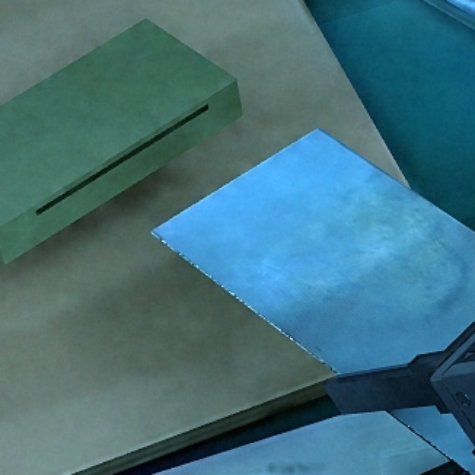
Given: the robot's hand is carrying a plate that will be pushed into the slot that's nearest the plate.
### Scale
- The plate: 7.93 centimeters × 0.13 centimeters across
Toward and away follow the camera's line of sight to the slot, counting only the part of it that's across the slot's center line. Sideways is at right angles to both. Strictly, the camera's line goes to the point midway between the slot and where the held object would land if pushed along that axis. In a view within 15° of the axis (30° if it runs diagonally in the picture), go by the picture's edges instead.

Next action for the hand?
Shift the plate 18.0 mm toward the bottom of the picture and 26.4 mm to the near side. Then slide it straight in.
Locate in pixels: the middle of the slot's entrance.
[123, 159]
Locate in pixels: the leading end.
[236, 179]
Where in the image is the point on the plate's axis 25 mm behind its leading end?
[278, 209]
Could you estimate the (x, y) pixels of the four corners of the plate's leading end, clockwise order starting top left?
[151, 230], [318, 127], [318, 129], [151, 233]
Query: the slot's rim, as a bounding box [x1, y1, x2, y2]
[35, 103, 209, 216]
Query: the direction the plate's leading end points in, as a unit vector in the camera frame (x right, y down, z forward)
[-0.58, -0.42, 0.70]
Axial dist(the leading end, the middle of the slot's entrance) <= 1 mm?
No
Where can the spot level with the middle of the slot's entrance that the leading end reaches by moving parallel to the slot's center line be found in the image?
[190, 147]
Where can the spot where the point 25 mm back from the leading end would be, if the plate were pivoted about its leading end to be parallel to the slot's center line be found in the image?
[279, 209]
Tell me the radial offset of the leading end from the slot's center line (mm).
31.9
